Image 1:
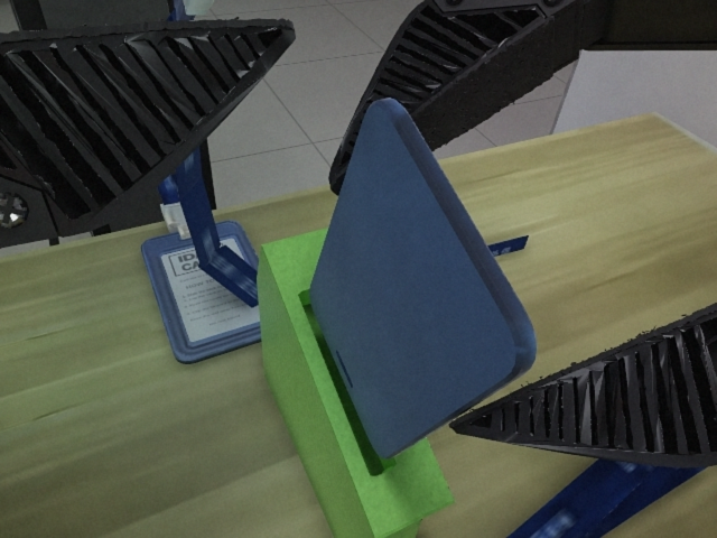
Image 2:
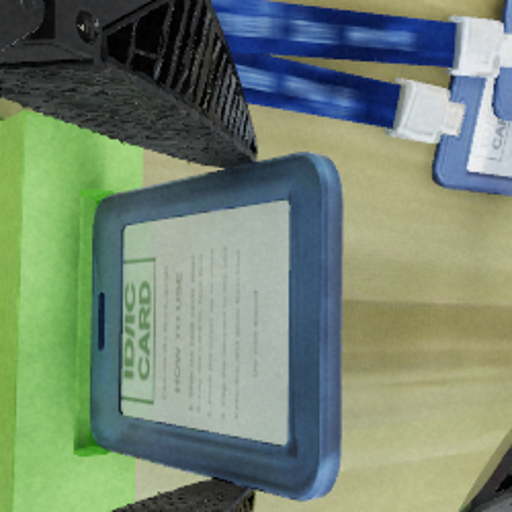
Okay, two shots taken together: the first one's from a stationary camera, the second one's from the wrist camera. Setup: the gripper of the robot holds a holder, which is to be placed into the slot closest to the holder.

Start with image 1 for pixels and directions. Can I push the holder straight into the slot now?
Yes. It's lined up and straight, so slide it straight in.
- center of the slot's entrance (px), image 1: (344, 375)
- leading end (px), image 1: (346, 373)
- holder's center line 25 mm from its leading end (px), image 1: (360, 350)
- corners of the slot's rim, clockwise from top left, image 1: (297, 292), (321, 285), (397, 466), (371, 478)
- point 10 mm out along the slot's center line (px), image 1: (350, 367)
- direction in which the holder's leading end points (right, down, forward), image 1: [-0.21, 0.47, 0.86]
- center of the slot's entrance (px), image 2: (97, 321)
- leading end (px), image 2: (99, 321)
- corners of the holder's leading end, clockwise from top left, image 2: (91, 212), (110, 214), (107, 429), (88, 431)
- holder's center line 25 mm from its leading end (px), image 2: (138, 322)
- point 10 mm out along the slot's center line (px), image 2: (112, 320)
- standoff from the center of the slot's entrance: 1.9 mm
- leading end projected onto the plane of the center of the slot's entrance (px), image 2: (96, 321)
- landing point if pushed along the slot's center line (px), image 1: (345, 374)
